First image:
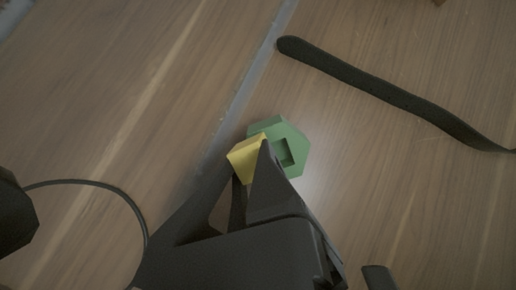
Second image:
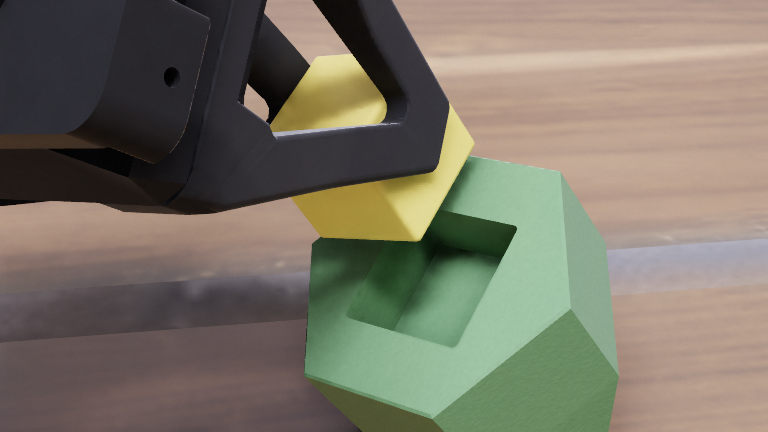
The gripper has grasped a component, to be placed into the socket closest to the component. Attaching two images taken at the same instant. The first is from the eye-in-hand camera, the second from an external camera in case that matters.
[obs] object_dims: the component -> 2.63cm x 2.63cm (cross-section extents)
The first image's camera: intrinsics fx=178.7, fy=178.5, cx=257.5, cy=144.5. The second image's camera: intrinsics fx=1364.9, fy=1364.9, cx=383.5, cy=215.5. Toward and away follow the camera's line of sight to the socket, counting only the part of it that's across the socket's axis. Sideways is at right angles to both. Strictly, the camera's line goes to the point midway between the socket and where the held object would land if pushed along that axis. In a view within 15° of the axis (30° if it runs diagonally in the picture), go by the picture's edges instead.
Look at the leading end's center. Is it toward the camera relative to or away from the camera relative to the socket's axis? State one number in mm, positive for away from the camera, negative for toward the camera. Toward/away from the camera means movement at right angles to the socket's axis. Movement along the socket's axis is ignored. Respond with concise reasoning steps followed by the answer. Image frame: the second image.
The second image: leading end at (398, 191), socket at (430, 272)
The first image: leading end at (256, 151), socket at (275, 156)
Let g be the gap along the axis, d the offset away from the second image's camera, and s the offset to the right in the second image
s ≈ 5.1 mm
In the second image it looks 16.5 mm out along the axis: 0.67 g + 0.74 d - 0.01 s = 16.5
In the first image it looks -14.7 mm across the axis (right is positive): -0.95 d + 0.31 s = -14.7
Solving: g = 5.8 mm, d = 17.1 mm
Answer: 17.1
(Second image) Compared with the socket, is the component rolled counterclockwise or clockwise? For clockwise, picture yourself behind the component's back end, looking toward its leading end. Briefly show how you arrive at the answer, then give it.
Across its leading end, its midline runs from (369, 241) to (426, 144)
Matched to the socket, that would run from (364, 241) to (431, 144)
So it's rolled about 6° counterclockwise
Answer: Counterclockwise
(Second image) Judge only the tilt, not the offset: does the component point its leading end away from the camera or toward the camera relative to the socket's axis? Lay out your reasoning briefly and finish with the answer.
If it were straight, the component would be seen about 46° from end-on
It's seen about 55° from end-on
Its back end leans 55 - 46 = 9° away from the camera, so its leading end points toward the camera
Answer: Toward
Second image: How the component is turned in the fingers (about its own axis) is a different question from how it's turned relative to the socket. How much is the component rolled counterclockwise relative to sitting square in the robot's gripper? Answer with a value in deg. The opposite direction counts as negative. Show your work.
Across its leading end, its midline runs from (369, 241) to (426, 144)
Square in the fingers, that would run from (368, 241) to (427, 144)
So it's rolled about 1° counterclockwise
Answer: 1
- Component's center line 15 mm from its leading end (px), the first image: (253, 158)
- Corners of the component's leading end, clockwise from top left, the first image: (236, 143), (263, 131), (277, 159), (250, 170)
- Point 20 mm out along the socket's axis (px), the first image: (277, 168)
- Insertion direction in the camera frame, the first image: [0.02, -0.39, 0.92]
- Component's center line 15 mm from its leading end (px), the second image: (362, 140)
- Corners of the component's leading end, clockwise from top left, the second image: (378, 145), (478, 143), (421, 243), (320, 239)
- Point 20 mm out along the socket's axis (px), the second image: (383, 215)
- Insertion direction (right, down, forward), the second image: [0.45, 0.55, 0.70]
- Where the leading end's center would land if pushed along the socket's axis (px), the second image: (411, 207)
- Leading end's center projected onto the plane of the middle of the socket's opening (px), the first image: (256, 148)
